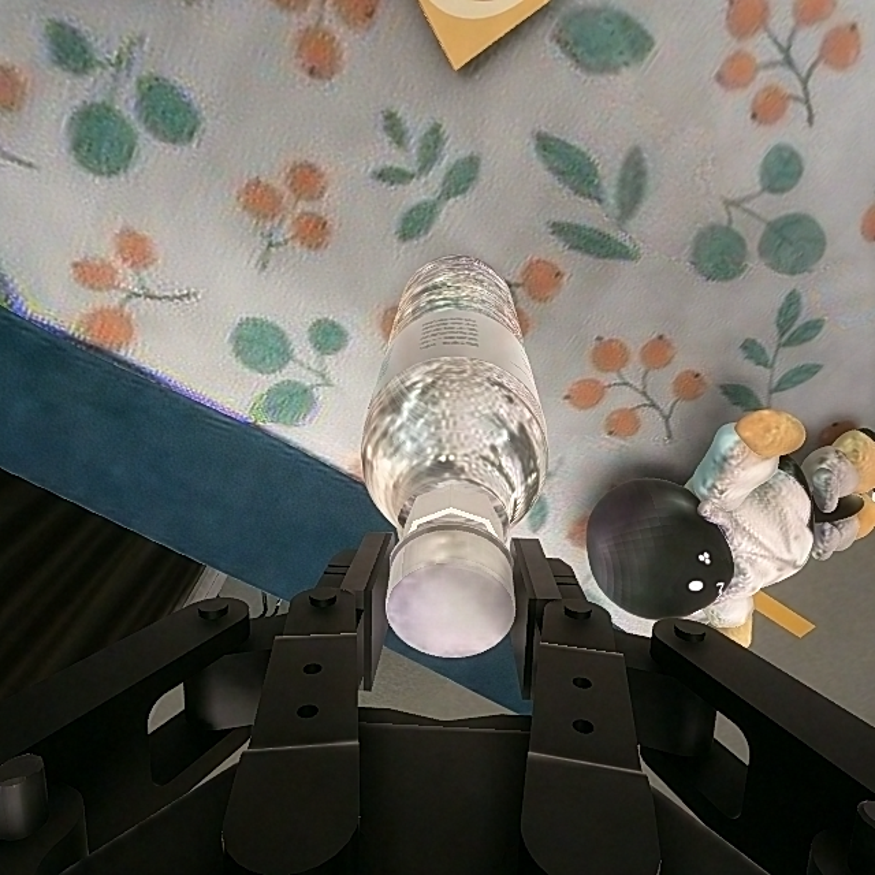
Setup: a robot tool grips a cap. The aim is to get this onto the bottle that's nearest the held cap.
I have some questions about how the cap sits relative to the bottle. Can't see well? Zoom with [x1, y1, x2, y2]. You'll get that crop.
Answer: [370, 420, 590, 640]
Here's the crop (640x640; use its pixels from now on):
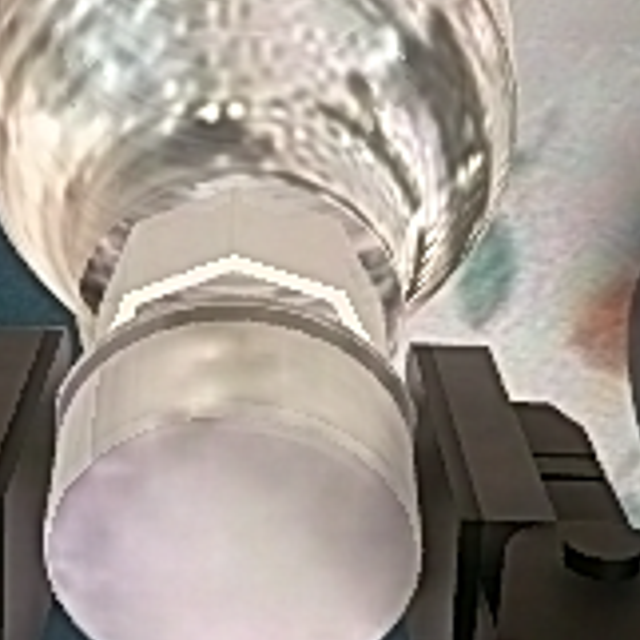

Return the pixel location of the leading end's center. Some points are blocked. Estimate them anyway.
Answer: (234, 443)

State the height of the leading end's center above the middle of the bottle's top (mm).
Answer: 3.7

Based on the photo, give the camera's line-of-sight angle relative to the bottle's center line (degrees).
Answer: 39

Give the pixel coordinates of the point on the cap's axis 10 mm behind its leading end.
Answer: (231, 527)

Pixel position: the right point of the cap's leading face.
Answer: (419, 449)

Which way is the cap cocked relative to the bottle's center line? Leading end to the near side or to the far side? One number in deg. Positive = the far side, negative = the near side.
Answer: 0

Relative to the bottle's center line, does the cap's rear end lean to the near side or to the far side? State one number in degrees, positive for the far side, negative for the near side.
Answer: 0

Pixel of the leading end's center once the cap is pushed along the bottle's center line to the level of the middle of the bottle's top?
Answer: (235, 415)

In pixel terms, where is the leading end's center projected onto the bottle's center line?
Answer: (237, 408)

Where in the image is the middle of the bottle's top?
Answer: (238, 380)

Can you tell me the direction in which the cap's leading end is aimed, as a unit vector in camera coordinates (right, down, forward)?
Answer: [0.04, -0.47, 0.88]

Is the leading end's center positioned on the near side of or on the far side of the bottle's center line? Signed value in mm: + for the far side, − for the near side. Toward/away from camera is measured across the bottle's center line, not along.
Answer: 3.8

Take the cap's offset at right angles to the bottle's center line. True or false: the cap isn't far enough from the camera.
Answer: False

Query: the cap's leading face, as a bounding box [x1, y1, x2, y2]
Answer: [50, 294, 419, 578]

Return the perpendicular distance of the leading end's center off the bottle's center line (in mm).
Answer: 3.8
